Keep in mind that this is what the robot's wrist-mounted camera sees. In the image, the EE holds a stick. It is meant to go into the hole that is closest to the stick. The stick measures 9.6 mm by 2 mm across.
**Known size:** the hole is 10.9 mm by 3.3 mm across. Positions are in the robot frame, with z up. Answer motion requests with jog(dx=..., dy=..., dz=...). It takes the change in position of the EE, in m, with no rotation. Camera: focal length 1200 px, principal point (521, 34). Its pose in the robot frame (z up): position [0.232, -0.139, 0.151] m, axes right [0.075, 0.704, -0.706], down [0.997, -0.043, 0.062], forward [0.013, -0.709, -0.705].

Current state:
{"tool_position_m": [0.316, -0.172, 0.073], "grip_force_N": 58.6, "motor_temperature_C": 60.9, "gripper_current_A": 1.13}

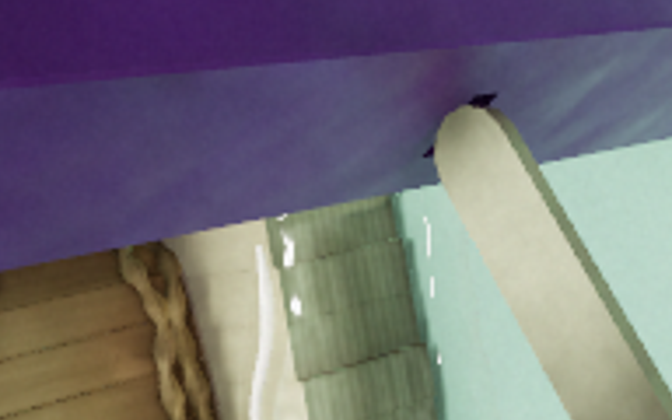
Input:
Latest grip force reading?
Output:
58.6 N

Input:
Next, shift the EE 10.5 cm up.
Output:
jog(dx=0.000, dy=0.000, dz=0.105)

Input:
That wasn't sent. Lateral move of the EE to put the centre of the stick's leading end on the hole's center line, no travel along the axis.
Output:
jog(dx=0.002, dy=-0.003, dz=-0.003)
